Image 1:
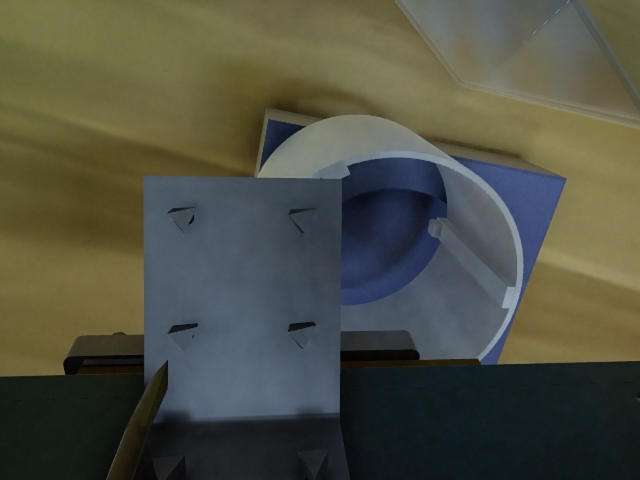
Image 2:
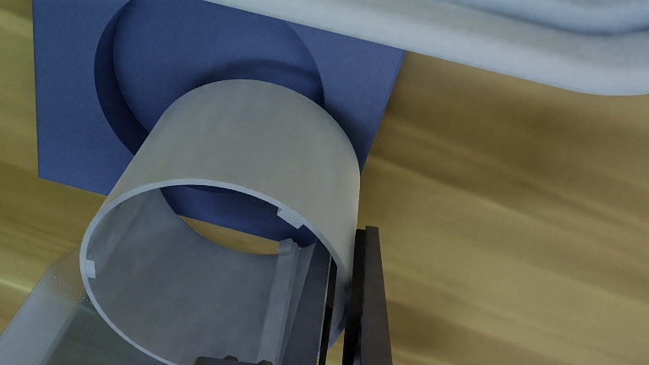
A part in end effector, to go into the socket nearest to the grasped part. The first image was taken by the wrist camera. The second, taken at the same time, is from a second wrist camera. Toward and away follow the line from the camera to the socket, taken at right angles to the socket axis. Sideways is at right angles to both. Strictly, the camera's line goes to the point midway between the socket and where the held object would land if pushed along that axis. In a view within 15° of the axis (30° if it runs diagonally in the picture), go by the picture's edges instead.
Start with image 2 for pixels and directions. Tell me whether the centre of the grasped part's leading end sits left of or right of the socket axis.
right
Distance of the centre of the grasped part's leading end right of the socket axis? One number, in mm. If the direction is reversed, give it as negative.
26.7
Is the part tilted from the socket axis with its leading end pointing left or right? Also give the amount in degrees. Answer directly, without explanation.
0°
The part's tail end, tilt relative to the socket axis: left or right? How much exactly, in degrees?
0°
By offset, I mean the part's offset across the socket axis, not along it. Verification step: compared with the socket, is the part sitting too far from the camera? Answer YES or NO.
YES
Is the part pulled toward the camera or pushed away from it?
pushed
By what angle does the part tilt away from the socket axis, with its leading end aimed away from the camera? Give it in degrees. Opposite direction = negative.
1
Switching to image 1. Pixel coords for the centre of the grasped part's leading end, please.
[351, 219]
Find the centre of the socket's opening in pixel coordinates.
[386, 283]
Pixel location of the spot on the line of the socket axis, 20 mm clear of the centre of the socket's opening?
[398, 305]
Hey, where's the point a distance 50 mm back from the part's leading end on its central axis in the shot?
[377, 273]
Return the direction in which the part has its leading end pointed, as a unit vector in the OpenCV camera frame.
[-0.10, -0.37, 0.92]
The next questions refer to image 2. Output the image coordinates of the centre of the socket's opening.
[208, 99]
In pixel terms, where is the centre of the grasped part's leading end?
[253, 177]
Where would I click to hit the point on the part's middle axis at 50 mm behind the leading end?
[223, 264]
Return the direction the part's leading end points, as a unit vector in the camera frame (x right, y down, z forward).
[0.09, -0.56, 0.82]
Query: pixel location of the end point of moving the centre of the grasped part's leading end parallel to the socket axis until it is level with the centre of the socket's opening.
[254, 173]
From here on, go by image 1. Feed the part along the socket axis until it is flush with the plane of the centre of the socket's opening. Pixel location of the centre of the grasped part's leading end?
[350, 217]
